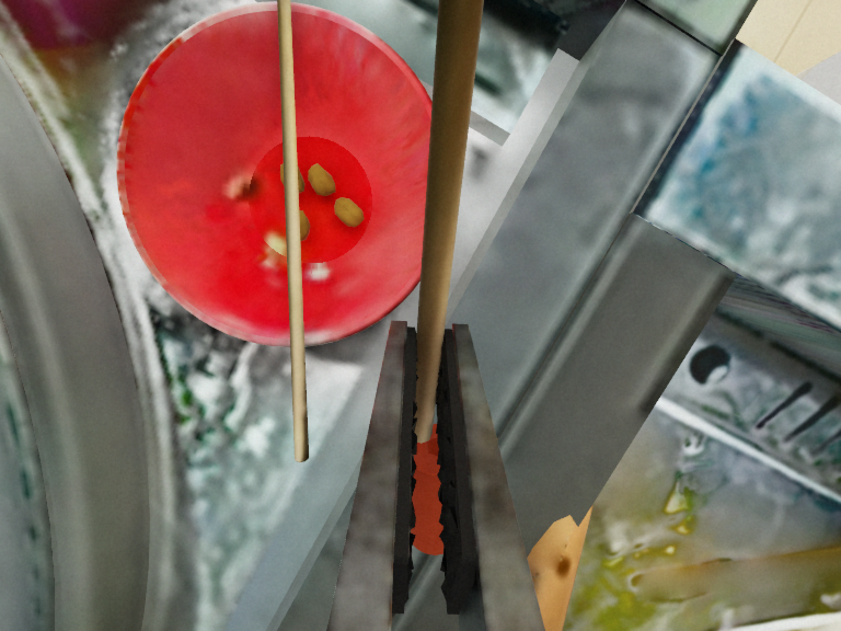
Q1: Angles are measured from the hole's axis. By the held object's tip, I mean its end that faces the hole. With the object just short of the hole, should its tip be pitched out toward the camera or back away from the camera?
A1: Out toward the camera

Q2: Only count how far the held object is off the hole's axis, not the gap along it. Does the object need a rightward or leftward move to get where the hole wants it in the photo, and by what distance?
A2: Rightward, 5 mm

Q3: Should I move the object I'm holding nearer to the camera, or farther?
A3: I should move it farther.

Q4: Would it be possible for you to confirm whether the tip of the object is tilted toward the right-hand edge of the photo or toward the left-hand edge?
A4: It is tilted toward the left-hand edge.

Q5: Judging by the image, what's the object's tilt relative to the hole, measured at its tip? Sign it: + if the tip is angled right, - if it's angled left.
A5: -3°
